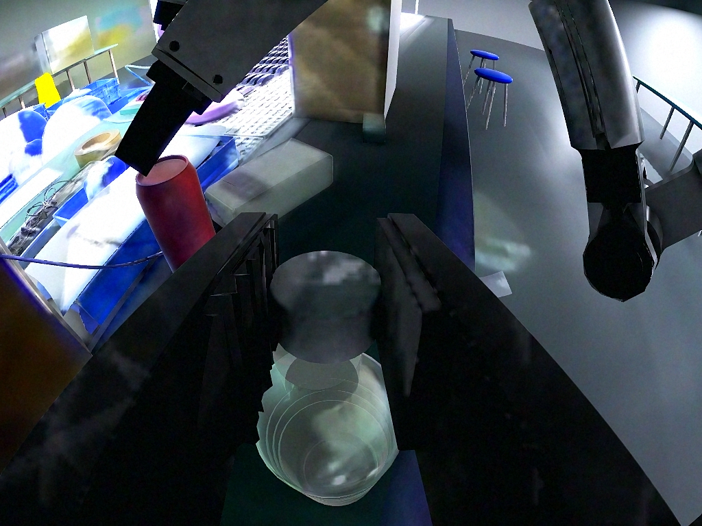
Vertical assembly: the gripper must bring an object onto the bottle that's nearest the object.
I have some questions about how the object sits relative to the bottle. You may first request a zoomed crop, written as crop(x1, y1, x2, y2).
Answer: crop(240, 260, 440, 460)
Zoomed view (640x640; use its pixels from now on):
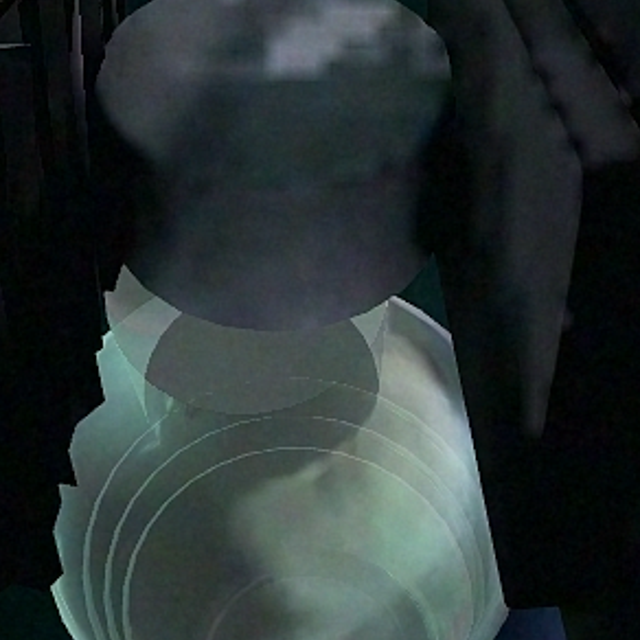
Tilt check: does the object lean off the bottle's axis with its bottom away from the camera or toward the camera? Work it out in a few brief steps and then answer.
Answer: If it were straight, the object would be seen about 32° from end-on
It's seen about 45° from end-on
Its tail end leans 45 - 32 = 13° away from the camera, so its bottom points toward the camera
Answer: Toward
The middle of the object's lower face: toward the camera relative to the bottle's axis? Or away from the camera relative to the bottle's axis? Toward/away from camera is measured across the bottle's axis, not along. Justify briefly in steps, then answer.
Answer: Bottom at (275, 210), bottle at (245, 282)
Gap along the axis ≈ 5.1 mm
Pushed straight on, it lands at (278, 245)
Its miss has a component of 33.6 px away from the camera
Scale that way ≈ 11.1 px/mm
Offset = 33.6 / 11.1 = 3.0 mm
Answer: Away
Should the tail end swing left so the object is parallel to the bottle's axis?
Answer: Yes
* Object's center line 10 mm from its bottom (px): (274, 106)
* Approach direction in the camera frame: [-0.02, 0.68, 0.73]
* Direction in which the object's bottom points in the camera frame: [-0.04, 0.83, 0.55]
